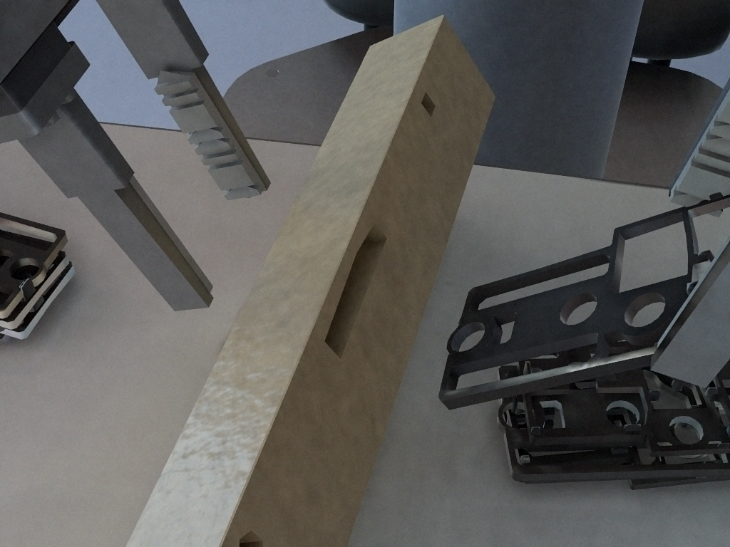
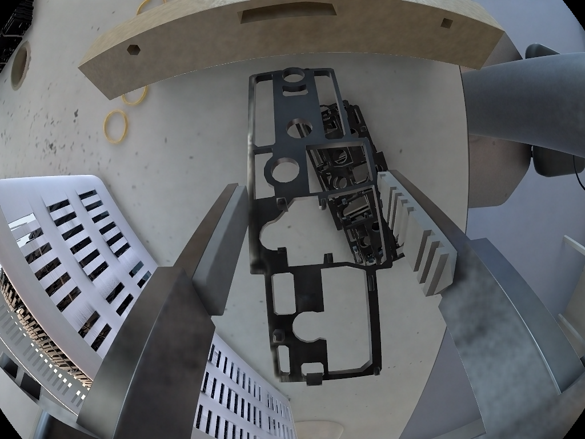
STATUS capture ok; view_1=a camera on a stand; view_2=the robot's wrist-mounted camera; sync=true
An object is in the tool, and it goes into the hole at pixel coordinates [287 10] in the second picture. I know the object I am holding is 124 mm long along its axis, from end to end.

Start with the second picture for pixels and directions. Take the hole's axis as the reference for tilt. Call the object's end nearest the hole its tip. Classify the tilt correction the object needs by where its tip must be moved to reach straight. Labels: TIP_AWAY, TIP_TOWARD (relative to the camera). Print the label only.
TIP_TOWARD
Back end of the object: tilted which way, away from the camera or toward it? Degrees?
Toward the camera, 2°
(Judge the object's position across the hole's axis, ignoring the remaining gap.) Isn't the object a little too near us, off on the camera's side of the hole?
No
